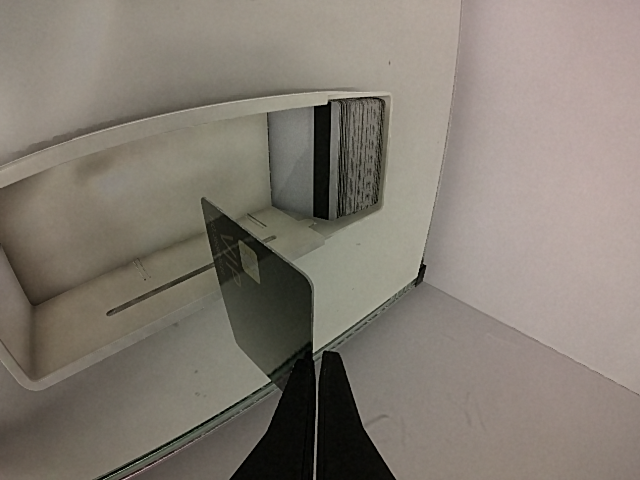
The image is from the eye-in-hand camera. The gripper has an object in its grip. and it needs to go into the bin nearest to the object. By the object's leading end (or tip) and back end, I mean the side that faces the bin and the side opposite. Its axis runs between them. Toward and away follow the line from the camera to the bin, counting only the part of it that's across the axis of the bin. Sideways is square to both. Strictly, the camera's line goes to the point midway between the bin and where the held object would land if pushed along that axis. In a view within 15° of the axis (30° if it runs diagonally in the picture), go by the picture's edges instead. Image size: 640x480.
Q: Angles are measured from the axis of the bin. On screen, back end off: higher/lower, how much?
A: Lower, 3°
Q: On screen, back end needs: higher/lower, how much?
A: Higher, 3°
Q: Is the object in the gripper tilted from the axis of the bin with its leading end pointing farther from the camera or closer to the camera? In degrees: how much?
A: closer, 5°
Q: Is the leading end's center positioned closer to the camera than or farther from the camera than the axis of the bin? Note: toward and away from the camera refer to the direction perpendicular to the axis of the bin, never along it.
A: closer
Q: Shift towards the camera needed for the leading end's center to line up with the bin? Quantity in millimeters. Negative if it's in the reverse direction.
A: -6.4
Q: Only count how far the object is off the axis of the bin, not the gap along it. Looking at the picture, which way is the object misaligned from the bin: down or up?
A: Down
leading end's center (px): [220, 285]
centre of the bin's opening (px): [236, 204]
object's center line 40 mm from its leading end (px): [283, 347]
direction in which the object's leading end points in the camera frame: [-0.71, -0.45, 0.55]
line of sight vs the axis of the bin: 37°
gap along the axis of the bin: 32.7 mm
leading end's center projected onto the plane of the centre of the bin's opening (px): [187, 253]
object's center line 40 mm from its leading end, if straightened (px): [282, 341]
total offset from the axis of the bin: 34.2 mm
